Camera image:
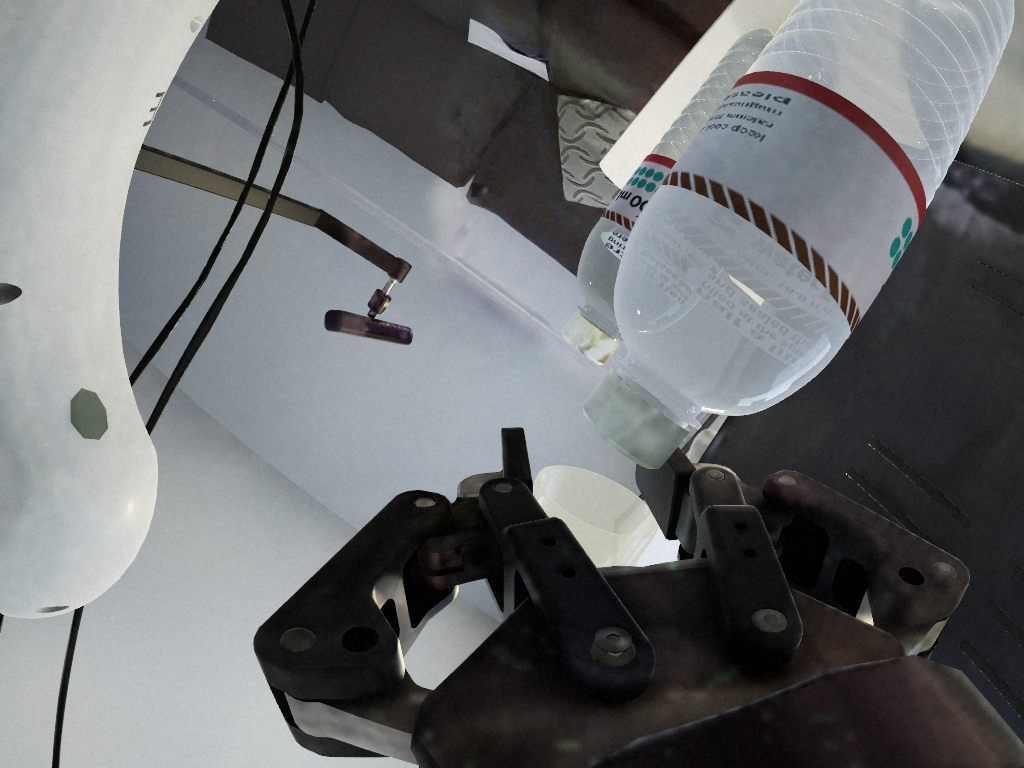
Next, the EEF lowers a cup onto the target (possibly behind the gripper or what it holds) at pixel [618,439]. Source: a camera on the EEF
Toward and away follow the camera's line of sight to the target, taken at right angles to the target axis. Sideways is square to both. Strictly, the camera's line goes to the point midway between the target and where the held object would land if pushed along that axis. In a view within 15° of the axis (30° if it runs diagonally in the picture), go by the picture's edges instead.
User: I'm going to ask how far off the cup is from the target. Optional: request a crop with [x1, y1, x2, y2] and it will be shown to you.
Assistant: [480, 340, 750, 610]
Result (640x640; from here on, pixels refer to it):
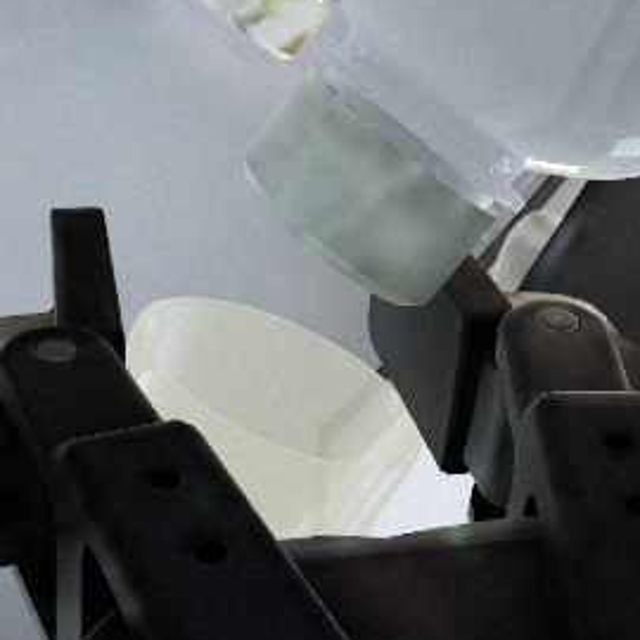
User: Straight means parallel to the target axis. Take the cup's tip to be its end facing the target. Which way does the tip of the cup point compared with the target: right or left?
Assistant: Left
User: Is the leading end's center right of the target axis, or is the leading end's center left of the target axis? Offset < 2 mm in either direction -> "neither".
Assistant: Right
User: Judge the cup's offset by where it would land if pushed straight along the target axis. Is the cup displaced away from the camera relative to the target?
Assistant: Yes
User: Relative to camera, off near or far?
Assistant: Far
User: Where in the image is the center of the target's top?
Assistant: (329, 236)
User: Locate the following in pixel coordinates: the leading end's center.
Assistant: (282, 376)
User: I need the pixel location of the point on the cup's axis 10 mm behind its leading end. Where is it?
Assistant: (250, 441)
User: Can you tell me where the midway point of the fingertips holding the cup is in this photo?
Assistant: (235, 269)
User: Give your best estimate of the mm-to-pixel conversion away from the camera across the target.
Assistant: 1.7
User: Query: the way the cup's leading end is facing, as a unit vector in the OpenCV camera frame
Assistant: [0.35, -0.90, -0.26]
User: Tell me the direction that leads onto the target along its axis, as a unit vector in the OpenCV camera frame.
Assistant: [0.58, -0.78, -0.23]
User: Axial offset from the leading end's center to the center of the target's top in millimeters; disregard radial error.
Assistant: 19.1 mm
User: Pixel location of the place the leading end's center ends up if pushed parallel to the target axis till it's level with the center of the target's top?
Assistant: (381, 260)
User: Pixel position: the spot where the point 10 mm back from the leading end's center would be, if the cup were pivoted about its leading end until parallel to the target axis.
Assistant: (232, 433)
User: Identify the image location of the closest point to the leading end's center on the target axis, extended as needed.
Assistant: (226, 359)
